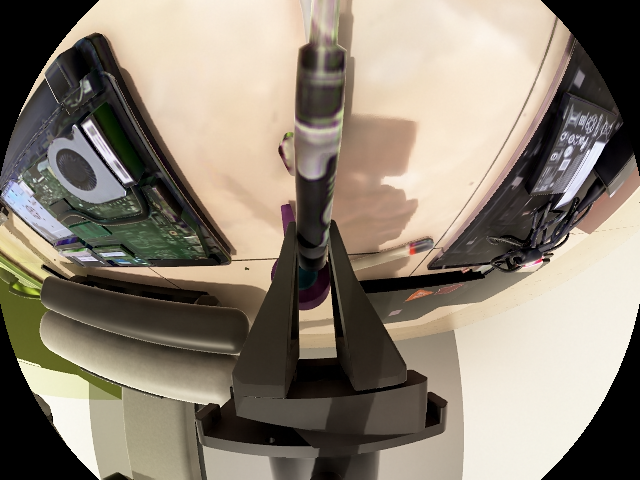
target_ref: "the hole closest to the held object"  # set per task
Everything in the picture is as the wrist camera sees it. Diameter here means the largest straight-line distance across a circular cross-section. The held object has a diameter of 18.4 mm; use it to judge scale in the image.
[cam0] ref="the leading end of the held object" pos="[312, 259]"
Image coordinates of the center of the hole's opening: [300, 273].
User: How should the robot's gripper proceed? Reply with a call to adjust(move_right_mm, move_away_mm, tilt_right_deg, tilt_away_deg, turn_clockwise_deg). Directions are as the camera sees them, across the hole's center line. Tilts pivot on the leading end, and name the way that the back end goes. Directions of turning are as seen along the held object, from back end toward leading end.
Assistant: adjust(-9.0, -6.8, -4, 1, 0)
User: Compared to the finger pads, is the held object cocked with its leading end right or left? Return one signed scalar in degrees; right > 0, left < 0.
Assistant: -2
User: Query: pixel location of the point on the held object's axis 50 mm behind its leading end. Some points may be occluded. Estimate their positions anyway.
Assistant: [313, 210]
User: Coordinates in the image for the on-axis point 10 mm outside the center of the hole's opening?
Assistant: [298, 267]
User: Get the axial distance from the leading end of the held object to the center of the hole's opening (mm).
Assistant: 3.1 mm
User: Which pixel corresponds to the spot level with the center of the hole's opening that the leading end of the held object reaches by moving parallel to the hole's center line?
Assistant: [312, 261]
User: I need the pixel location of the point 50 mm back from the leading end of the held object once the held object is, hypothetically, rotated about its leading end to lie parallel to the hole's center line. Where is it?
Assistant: [305, 211]
